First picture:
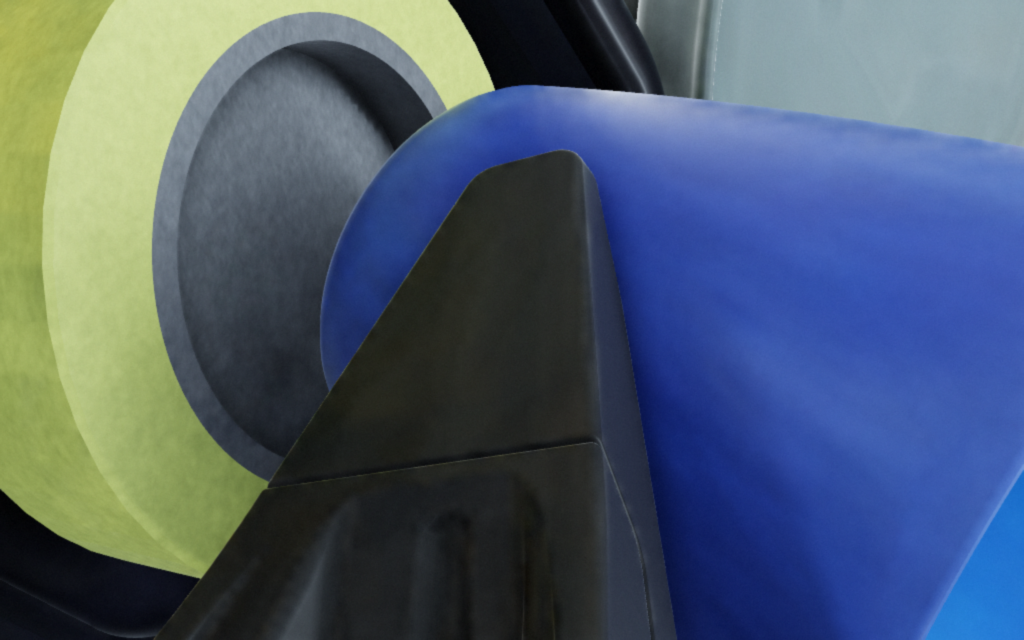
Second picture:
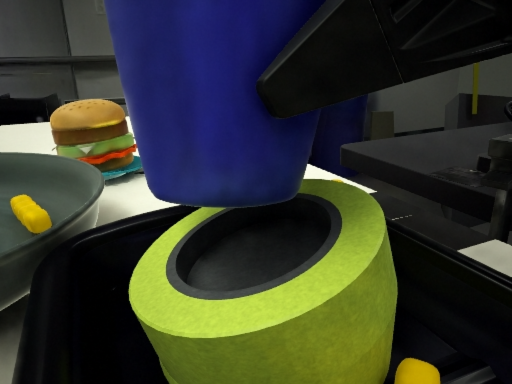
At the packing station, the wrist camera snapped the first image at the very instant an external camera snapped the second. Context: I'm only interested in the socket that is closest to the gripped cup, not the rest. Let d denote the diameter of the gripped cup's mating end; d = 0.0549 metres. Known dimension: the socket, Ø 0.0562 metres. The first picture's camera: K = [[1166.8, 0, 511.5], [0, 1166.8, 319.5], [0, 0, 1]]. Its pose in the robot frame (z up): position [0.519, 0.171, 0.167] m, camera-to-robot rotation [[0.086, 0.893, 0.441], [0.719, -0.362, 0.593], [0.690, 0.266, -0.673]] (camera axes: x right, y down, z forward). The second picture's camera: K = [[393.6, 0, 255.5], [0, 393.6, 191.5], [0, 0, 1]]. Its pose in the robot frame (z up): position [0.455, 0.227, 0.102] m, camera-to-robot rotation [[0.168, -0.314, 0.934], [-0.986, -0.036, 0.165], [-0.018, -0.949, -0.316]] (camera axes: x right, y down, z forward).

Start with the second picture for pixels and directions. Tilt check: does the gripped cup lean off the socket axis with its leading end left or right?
Left
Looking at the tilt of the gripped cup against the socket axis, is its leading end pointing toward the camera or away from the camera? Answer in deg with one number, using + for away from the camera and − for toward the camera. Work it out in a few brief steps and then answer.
If it were straight, the gripped cup would be seen about 68° from end-on
It's seen about 80° from end-on
Its rear end leans 80 - 68 = 12° away from the camera, so its leading end points toward the camera
Answer: -12
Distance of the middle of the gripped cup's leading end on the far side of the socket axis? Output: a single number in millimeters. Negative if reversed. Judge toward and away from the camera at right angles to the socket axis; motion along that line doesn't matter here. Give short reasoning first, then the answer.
The second picture: leading end at (225, 194), socket at (251, 236)
The first picture: leading end at (467, 271), socket at (343, 254)
Let g be the gap along the axis, d the offset away from the second picture's camera, and s the offset to the right in the second picture
s ≈ -3.5 mm
In the second picture it looks 16.7 mm out along the axis: 0.88 g + 0.48 d + 0.01 s = 16.7
In the first picture it looks 1.9 mm across the axis (down is positive): 0.75 d + 0.66 s = 1.9
Solving: g = 16.0 mm, d = 5.6 mm
Answer: 5.6
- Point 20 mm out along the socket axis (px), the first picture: (463, 256)
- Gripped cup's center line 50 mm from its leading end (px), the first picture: (784, 450)
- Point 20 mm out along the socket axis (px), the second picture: (233, 186)
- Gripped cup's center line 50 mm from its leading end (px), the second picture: (225, 43)
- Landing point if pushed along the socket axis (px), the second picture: (239, 233)
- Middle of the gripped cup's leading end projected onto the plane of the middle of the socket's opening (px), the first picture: (374, 269)
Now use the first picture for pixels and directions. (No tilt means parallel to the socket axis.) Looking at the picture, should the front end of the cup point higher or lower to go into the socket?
lower
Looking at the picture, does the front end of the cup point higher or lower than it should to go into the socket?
higher
